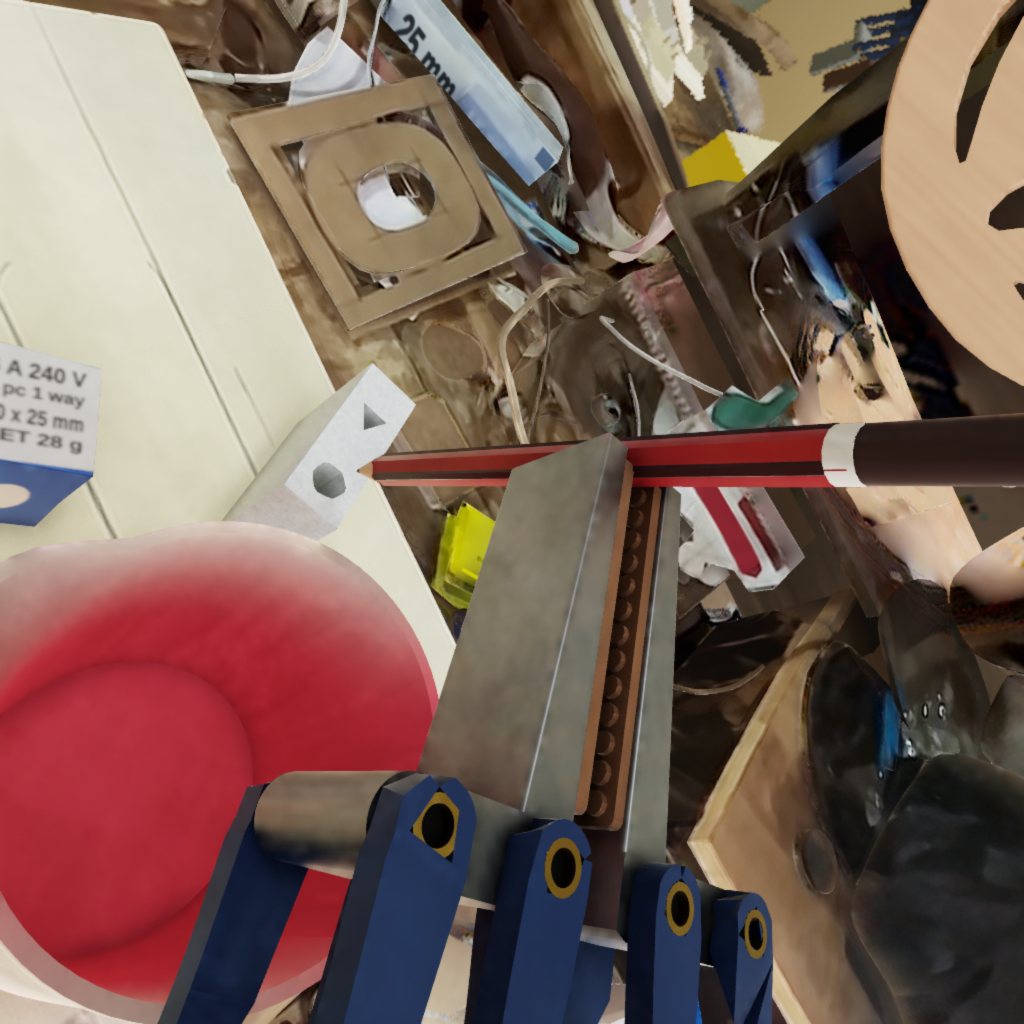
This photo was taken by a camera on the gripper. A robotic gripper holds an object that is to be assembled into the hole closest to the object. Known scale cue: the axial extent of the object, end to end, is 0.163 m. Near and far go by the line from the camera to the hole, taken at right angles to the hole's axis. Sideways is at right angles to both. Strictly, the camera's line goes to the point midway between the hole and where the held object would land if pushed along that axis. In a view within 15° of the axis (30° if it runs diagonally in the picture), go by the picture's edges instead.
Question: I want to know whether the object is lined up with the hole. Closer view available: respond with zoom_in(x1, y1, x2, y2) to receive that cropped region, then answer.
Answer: zoom_in(300, 380, 460, 540)
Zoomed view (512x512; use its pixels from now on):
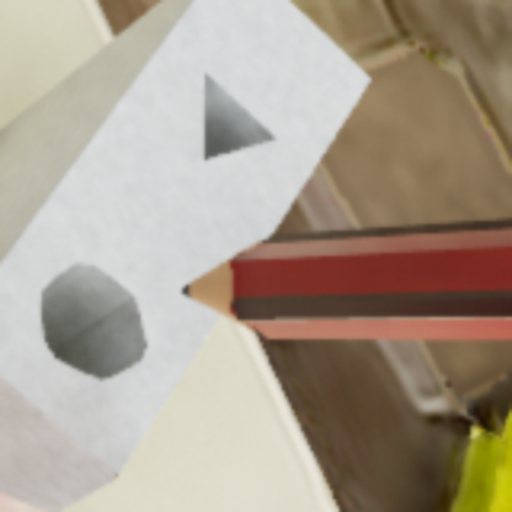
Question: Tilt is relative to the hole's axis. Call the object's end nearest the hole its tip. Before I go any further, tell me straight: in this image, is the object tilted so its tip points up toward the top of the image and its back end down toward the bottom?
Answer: Yes
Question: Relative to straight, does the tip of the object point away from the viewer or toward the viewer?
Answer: away
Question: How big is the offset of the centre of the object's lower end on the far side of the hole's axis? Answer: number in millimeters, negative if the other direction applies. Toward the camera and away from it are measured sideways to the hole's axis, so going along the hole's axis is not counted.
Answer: -4
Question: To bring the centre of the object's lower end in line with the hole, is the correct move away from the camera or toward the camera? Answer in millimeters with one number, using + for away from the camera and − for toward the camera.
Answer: 4
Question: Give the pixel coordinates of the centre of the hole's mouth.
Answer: (93, 322)
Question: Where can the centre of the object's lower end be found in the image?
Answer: (183, 290)
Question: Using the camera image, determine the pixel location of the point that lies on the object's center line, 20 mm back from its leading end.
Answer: (300, 287)
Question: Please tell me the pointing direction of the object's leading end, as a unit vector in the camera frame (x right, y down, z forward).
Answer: [-0.61, -0.03, 0.80]
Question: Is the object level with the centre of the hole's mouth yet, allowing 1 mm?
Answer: No
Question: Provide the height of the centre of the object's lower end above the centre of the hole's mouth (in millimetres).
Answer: 17 mm
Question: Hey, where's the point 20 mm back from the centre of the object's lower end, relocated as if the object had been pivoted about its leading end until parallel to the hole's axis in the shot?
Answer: (321, 202)
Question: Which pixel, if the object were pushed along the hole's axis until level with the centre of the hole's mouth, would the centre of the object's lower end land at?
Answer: (78, 358)
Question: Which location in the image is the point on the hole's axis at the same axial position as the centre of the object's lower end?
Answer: (198, 253)
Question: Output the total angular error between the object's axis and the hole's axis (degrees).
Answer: 21°
